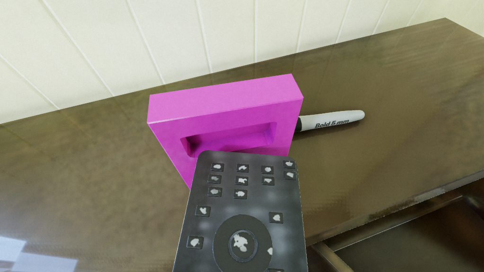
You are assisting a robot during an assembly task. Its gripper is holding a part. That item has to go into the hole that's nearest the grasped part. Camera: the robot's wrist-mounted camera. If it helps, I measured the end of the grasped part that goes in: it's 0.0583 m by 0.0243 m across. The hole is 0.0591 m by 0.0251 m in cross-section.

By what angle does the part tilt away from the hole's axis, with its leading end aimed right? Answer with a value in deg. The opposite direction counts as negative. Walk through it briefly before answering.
Leading end at [246, 161]
50 mm back along its center line: [241, 250]
If it were straight, that would be at [266, 248]
The difference has a component of 24.4 px left
At about 2.02 px/mm, that's 24.4 / 2.02 = 12.1 mm
Its back end leans asin(12.1 / 50) = 14° that way, so its leading end points right
Final answer: +14
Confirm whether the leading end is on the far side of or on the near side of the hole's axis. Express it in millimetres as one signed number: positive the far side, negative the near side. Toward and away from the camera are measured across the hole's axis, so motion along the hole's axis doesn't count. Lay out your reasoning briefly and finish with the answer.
Leading end at [246, 161], hole at [230, 141]
Gap along the axis ≈ 12.9 mm
Pushed straight in, it lands at [242, 144]
Its miss has a component of 6.2 px to the far side
Scale that way ≈ 0.85 px/mm
Offset = 6.2 / 0.85 = 7.3 mm
Final answer: +7.3
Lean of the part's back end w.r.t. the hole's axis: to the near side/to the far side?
Near side
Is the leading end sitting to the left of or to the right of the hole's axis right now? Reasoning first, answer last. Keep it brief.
Leading end at [246, 161], hole at [230, 141]
Gap along the axis ≈ 12.9 mm
Pushed straight in, it lands at [242, 144]
Its miss has a component of 11.1 px right
Scale that way ≈ 1.52 px/mm
Offset = 11.1 / 1.52 = 7.3 mm
Final answer: Right
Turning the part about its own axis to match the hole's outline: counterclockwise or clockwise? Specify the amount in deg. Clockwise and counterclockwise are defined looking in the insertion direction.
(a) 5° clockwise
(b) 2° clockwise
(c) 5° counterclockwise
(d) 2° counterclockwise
c
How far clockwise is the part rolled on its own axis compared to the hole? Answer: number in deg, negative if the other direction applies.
+5
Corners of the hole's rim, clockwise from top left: [178, 137], [277, 121], [273, 143], [189, 158]
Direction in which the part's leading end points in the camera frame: [0.06, -0.80, 0.59]
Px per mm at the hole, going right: 1.6
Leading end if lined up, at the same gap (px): [233, 158]
